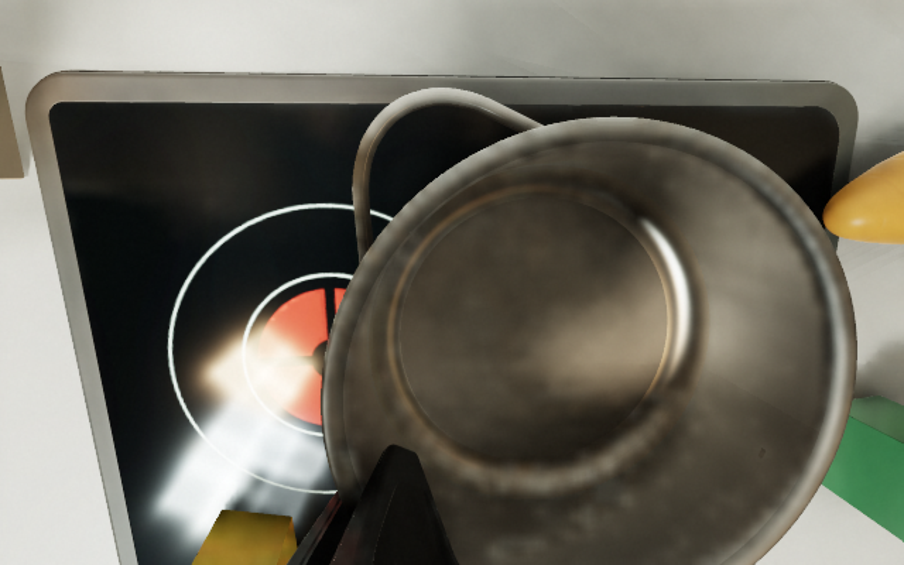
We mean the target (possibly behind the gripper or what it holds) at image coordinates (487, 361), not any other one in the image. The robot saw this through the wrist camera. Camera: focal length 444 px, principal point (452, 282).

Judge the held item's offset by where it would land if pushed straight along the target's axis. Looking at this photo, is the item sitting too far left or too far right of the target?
It's sitting too far right.
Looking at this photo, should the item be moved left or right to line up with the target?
It should be moved left.
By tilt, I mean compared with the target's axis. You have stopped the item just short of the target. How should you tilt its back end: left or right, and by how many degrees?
Right, 2°
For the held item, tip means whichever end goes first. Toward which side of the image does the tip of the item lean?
Right
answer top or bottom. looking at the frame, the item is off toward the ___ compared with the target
top
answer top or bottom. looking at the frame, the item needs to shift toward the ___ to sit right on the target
bottom
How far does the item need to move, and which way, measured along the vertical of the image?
14 mm toward the bottom
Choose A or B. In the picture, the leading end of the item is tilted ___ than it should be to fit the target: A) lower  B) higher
A
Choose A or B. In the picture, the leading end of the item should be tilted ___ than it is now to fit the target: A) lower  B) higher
B
